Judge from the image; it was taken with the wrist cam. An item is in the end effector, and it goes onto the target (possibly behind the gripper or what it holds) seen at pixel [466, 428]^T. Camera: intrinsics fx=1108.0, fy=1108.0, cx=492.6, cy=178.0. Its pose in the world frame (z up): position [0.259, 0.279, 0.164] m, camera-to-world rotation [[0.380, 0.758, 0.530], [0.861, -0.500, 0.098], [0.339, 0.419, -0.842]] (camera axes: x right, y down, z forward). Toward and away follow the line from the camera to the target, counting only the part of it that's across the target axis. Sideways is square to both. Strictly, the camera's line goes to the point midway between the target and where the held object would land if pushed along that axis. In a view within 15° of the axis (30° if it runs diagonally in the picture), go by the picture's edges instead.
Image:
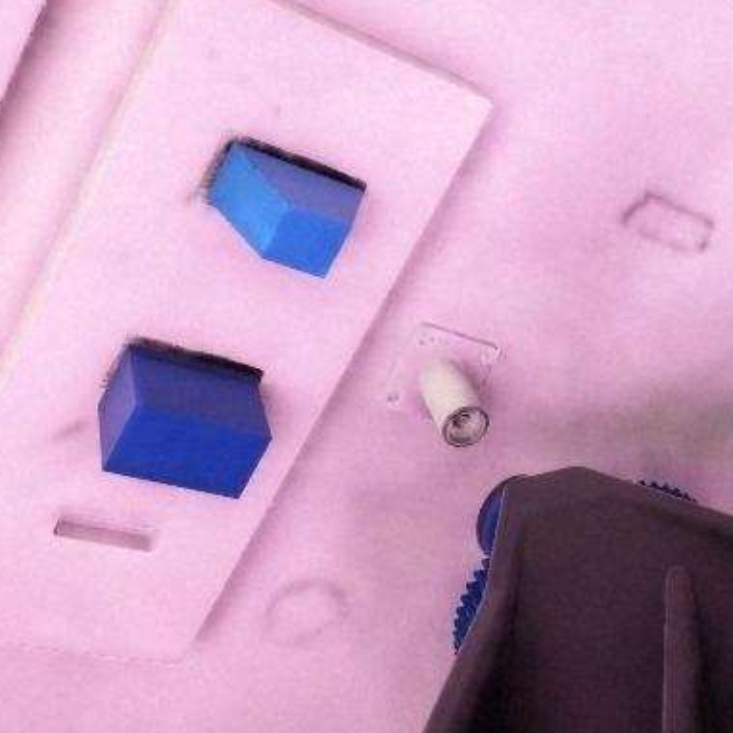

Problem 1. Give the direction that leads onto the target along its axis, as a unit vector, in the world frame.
[0.00, 0.00, -1.00]
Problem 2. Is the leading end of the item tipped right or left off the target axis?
Left
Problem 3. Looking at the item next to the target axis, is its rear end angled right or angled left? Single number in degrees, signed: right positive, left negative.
20.0
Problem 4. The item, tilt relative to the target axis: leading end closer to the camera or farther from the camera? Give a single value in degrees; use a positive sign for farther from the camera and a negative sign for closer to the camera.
8.6
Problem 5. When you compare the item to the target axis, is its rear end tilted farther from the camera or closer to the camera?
Closer
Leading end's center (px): (511, 517)
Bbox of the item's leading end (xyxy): [474, 473, 547, 561]
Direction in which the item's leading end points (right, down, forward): [-0.57, -0.12, 0.81]
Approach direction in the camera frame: [-0.34, -0.42, 0.84]
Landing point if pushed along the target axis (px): (466, 430)
